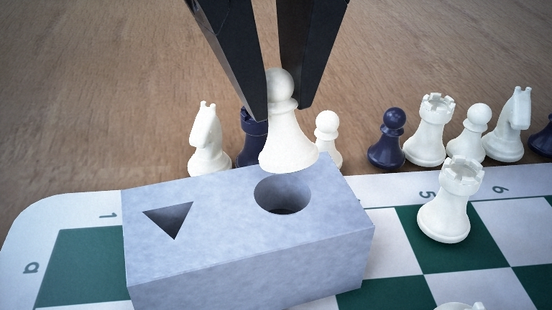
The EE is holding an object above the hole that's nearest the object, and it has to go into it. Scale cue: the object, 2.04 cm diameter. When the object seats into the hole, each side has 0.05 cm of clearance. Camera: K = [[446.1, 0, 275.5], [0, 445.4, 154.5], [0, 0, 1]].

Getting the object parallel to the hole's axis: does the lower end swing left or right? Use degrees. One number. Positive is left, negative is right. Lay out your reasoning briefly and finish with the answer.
Lower end at (289, 161)
30 mm back along its center line: (274, 75)
If it were straight, that would be at (293, 84)
The difference has a component of 20.1 px left
At about 3.27 px/mm, that's 20.1 / 3.27 = 6.1 mm
Its top leans asin(6.1 / 30) = 12° that way, so its lower end points right
Answer: 12
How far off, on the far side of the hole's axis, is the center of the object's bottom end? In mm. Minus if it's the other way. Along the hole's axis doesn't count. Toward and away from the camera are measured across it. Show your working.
Lower end at (289, 161), hole at (282, 193)
Gap along the axis ≈ 18.7 mm
Pushed straight in, it lands at (287, 199)
Its miss has a component of 6.0 px towards the camera
Scale that way ≈ 1.91 px/mm
Offset = 6.0 / 1.91 = 3.1 mm
Answer: -3.1
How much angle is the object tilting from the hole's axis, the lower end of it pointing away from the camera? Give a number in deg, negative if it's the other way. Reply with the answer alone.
-15
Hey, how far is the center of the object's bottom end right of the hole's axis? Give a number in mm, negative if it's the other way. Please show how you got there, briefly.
Lower end at (289, 161), hole at (282, 193)
Gap along the axis ≈ 18.7 mm
Pushed straight in, it lands at (287, 199)
Its miss has a component of 5.3 px right
Scale that way ≈ 2.7 px/mm
Offset = 5.3 / 2.7 = 2.0 mm
Answer: 2.0
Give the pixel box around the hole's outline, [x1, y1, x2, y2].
[253, 174, 311, 214]
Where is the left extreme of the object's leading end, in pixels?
(260, 165)
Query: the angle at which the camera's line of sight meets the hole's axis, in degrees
45°
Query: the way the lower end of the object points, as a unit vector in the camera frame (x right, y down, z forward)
[0.17, 0.90, 0.40]
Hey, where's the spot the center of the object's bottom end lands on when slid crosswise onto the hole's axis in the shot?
(284, 155)
